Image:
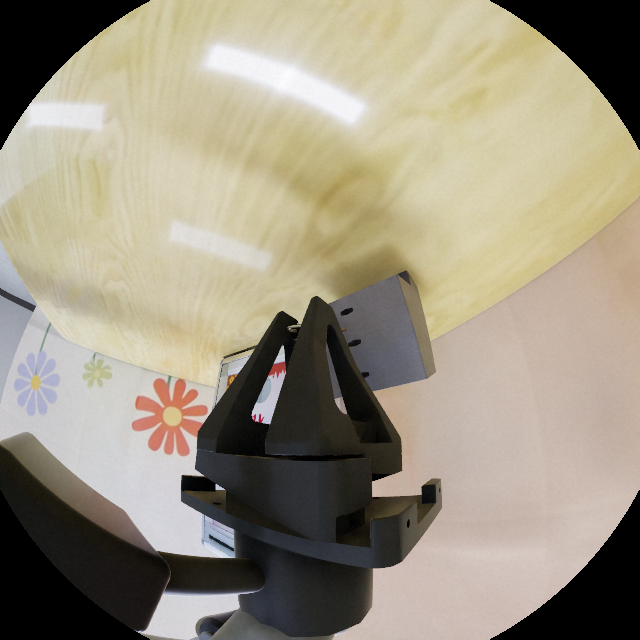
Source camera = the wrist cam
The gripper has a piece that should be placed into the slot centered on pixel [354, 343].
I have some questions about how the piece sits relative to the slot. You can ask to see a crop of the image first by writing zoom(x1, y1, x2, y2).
zoom(300, 270, 400, 370)
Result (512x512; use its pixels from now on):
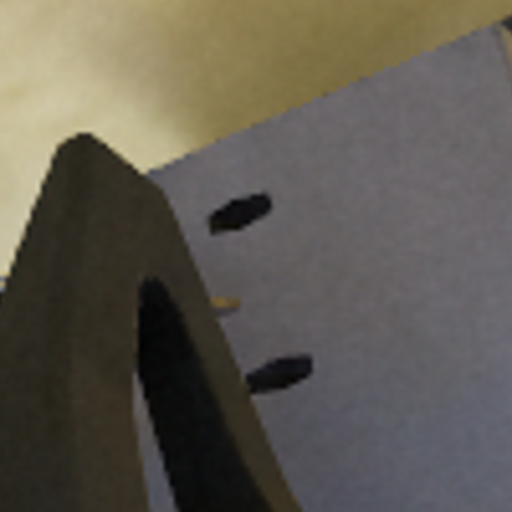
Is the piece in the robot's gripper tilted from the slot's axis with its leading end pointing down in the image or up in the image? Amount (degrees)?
Unclear from this view: probably between 8.0° up and 27.0° down. A closer look or another angle would help.
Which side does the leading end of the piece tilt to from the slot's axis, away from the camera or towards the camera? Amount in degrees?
Can't tell exactly from this view: somewhere between 26.0° towards and 13.0° away. I'd look again from closer, or from another side.
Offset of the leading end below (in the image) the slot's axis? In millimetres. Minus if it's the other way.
-8.3
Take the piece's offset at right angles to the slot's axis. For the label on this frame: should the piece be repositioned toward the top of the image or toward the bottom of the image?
Bottom
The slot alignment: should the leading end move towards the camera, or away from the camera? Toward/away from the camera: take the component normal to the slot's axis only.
towards
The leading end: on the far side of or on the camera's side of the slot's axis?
far side
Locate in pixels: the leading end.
[234, 307]
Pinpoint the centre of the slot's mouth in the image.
[279, 374]
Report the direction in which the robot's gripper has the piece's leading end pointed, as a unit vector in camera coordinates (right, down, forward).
[0.57, 0.03, 0.82]
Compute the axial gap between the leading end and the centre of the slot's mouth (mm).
7.6
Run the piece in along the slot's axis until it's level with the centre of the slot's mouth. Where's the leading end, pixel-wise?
[262, 310]
